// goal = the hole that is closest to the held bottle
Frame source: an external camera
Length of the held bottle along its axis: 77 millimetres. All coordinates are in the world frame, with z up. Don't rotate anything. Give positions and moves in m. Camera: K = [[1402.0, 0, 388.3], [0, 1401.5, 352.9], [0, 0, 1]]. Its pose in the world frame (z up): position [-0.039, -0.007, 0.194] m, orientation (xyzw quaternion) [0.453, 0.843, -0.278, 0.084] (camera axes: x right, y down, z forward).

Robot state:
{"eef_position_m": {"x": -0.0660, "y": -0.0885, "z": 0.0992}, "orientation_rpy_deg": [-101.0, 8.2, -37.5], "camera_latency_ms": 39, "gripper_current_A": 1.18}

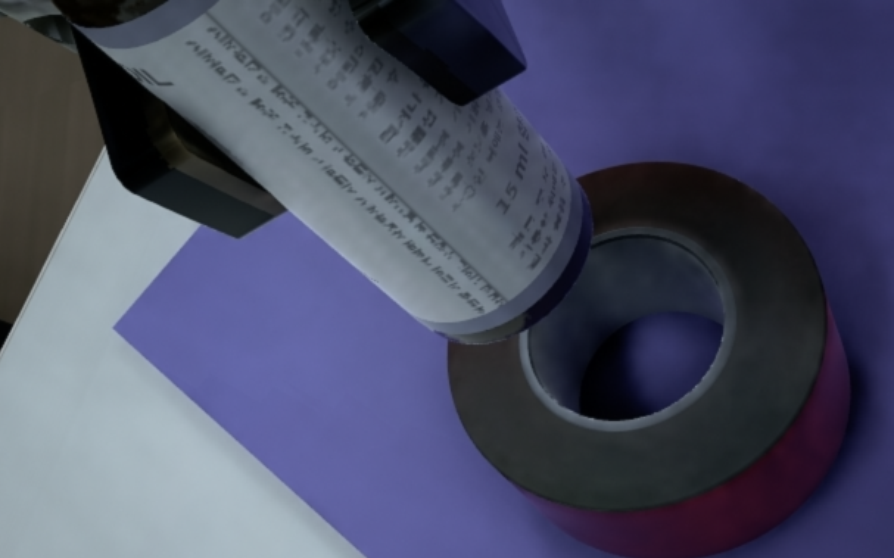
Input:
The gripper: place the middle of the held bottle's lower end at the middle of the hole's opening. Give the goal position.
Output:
{"x": -0.0741, "y": -0.0885, "z": 0.0642}

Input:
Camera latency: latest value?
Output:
39 ms
